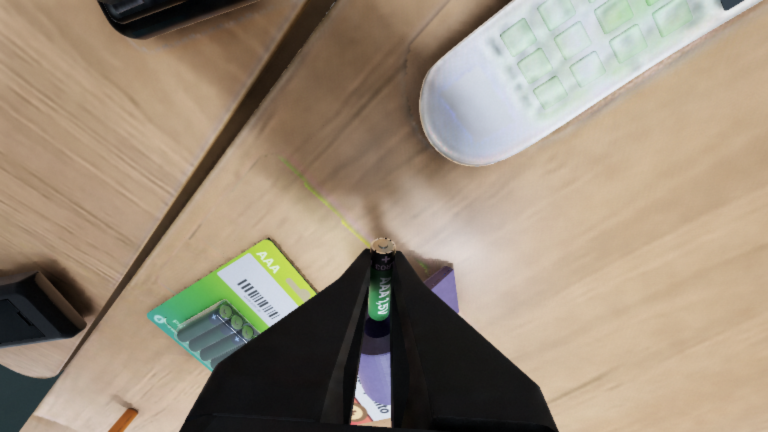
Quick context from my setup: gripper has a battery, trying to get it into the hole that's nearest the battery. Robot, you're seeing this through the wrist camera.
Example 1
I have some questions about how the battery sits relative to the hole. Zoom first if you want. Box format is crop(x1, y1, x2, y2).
crop(330, 270, 440, 380)
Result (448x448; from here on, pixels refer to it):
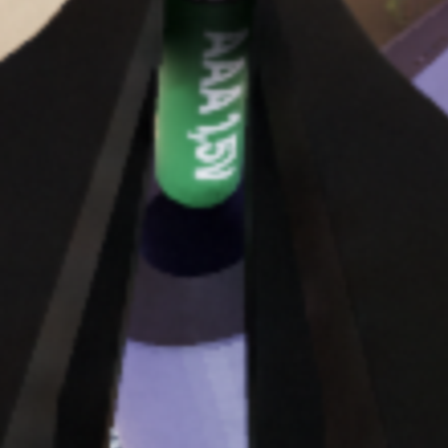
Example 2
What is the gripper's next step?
Tilt the battery's back end 11 degrees left and 16 degrees to the far side, pivoting on its leading end. Shift the battery 3.7 mm to the near side. Then guide it straight in.
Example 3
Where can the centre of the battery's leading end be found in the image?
(198, 171)
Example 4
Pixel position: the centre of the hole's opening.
(202, 222)
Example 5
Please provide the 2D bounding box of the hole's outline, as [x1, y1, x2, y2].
[136, 172, 268, 277]
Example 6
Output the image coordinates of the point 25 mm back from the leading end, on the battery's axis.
(207, 29)
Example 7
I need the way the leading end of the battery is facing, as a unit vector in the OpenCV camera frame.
[-0.05, 0.81, 0.59]
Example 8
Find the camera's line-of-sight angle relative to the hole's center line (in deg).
47 degrees
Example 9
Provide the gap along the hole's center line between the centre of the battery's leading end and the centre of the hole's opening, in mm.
4.2 mm
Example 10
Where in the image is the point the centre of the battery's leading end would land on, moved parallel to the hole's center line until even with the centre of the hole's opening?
(205, 197)
